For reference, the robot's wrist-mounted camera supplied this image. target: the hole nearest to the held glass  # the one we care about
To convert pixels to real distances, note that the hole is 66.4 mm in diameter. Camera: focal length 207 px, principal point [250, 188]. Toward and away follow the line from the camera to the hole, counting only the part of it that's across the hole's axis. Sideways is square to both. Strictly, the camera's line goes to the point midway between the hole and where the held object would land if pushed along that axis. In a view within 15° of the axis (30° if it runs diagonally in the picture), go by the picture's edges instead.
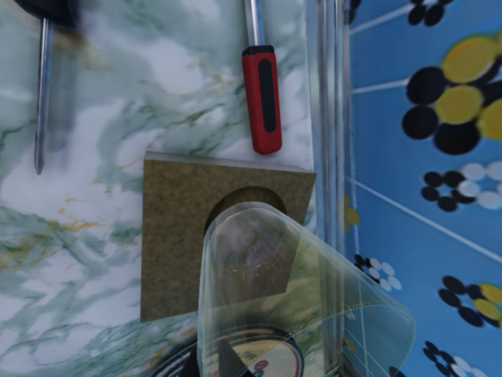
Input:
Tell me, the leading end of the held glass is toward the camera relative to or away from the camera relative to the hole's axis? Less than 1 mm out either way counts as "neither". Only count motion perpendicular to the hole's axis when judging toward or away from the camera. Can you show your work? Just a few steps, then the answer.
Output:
Leading end at [246, 238], hole at [248, 228]
Gap along the axis ≈ 4.2 mm
Pushed straight in, it lands at [244, 235]
Its miss has a component of 2.8 px away from the camera
Scale that way ≈ 1.06 px/mm
Offset = 2.8 / 1.06 = 2.6 mm
Final answer: away
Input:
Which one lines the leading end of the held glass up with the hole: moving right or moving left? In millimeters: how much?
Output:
right, 5.8 mm
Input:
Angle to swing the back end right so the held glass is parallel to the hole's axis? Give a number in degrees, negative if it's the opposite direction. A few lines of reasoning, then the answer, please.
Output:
Leading end at [246, 238]
50 mm back along its center line: [272, 294]
If it were straight, that would be at [281, 288]
The difference has a component of 10.0 px left
At about 1.95 px/mm, that's 10.0 / 1.95 = 5.1 mm
Its back end leans asin(5.1 / 50) = 6° that way, so its leading end points right
Final answer: 6
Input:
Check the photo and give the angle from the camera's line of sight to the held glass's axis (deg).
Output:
39°
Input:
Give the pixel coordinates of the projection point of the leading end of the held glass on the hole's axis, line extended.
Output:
[250, 230]
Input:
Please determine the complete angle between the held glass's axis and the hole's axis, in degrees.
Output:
6°
